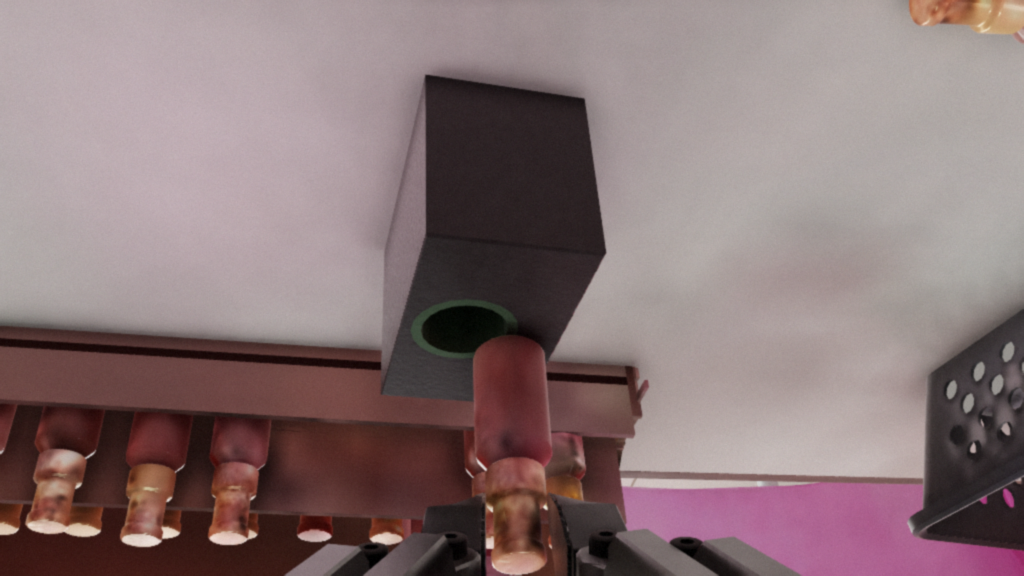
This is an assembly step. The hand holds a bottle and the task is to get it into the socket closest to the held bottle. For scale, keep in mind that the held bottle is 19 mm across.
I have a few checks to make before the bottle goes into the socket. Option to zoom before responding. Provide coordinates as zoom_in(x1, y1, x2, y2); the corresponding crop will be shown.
zoom_in(310, 146, 740, 576)
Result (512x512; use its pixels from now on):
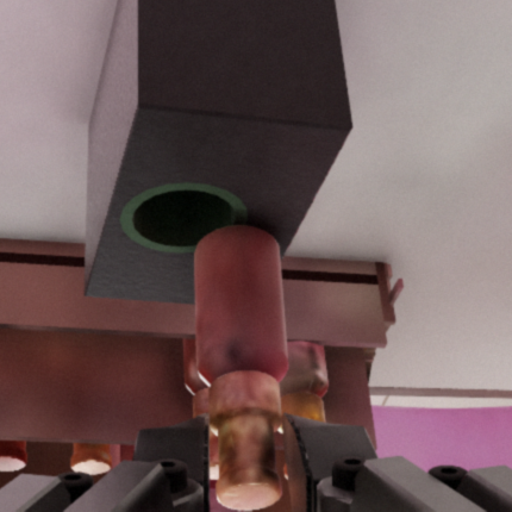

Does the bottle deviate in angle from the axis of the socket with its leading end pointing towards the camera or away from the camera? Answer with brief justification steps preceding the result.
If it were straight, the bottle would be seen about 59° from end-on
It's seen about 55° from end-on
Its tail end leans 59 - 55 = 4° towards the camera, so its leading end points away from the camera
=> Away

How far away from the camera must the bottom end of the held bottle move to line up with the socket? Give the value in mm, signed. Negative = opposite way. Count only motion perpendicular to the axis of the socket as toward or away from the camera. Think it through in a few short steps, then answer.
Leading end at [236, 246], socket at [184, 219]
Gap along the axis ≈ 1.8 mm
Pushed straight in, it lands at [236, 239]
Its miss has a component of 22.8 px away from the camera
Scale that way ≈ 2.45 px/mm
Offset = 22.8 / 2.45 = 9.3 mm
=> -9.3
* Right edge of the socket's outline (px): [236, 216]
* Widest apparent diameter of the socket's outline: 103 px
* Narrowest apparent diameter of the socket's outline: 56 px
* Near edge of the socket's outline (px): [181, 189]
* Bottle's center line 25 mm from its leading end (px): [242, 345]
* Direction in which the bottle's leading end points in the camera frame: [-0.05, -0.78, 0.62]
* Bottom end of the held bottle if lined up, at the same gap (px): [184, 226]
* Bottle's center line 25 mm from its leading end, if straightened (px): [243, 348]
